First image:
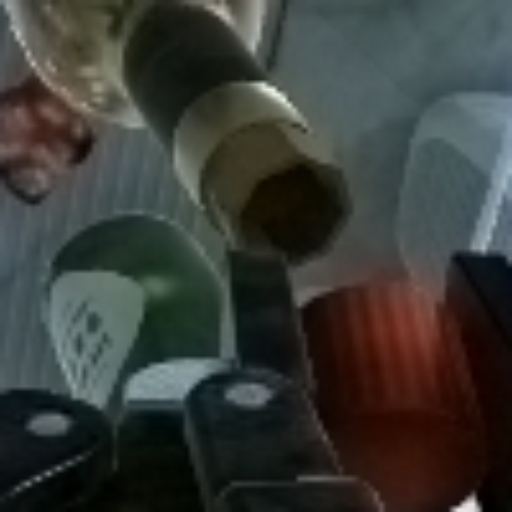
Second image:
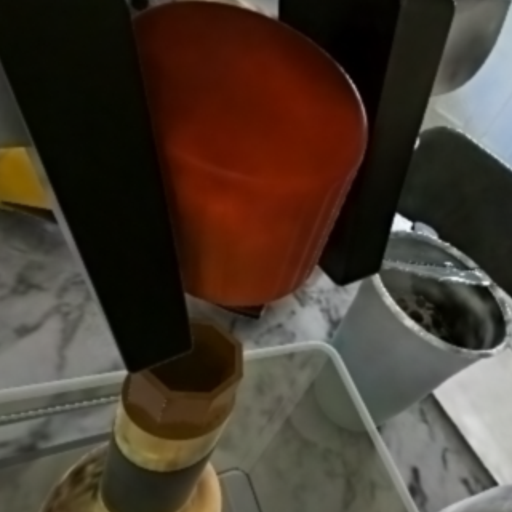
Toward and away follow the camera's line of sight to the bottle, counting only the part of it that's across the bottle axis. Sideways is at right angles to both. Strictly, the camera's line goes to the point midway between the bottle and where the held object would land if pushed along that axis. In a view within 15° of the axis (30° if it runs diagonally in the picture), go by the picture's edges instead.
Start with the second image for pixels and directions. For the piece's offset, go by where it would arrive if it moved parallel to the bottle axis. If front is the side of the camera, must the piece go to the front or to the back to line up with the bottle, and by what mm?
To the back, 1.5 mm.
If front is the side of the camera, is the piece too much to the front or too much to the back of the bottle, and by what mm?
Too much to the front, 1.5 mm.
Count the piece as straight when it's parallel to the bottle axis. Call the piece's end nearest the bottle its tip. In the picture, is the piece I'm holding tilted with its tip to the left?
No
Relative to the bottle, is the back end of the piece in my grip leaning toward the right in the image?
No
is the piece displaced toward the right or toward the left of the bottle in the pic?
toward the left
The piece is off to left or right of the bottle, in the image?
Left
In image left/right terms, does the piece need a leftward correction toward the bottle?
No
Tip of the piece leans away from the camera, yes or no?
Yes
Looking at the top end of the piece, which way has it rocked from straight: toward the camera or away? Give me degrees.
Toward the camera, 18°
